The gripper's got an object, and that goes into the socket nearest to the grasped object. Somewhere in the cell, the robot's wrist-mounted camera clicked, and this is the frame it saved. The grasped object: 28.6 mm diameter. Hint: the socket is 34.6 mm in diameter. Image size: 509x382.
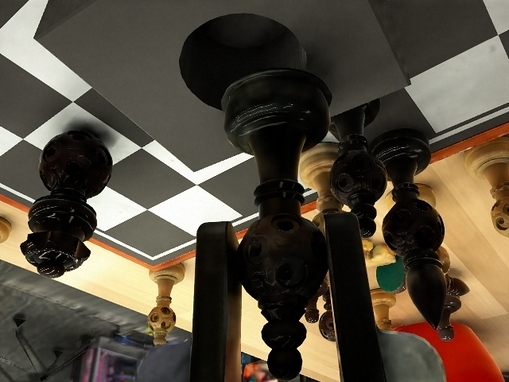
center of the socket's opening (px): [243, 68]
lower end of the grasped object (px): [276, 101]
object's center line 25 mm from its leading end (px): [280, 188]
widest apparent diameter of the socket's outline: 128 px
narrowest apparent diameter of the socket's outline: 100 px
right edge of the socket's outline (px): [307, 67]
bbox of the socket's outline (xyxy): [179, 13, 306, 113]
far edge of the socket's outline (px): [245, 113]
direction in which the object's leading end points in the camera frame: [-0.02, -0.92, 0.40]
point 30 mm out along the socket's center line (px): [242, 153]
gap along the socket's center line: 11.6 mm
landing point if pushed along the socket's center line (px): [274, 71]
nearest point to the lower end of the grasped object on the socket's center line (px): [242, 98]
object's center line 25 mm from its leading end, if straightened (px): [279, 177]
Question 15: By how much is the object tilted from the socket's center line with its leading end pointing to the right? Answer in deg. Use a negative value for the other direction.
-0.8
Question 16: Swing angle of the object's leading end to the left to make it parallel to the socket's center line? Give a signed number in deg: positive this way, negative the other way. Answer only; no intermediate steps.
-0.8
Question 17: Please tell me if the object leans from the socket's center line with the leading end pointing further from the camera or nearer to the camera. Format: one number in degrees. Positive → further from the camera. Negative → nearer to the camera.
-11.4
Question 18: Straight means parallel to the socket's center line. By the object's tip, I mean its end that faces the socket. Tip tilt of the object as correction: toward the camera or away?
As correction, the tip should be tilted 11.4° away from the camera.
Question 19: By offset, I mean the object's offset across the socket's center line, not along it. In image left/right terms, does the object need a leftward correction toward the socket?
Yes
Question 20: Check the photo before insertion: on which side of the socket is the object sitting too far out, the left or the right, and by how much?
The right, 8.7 mm
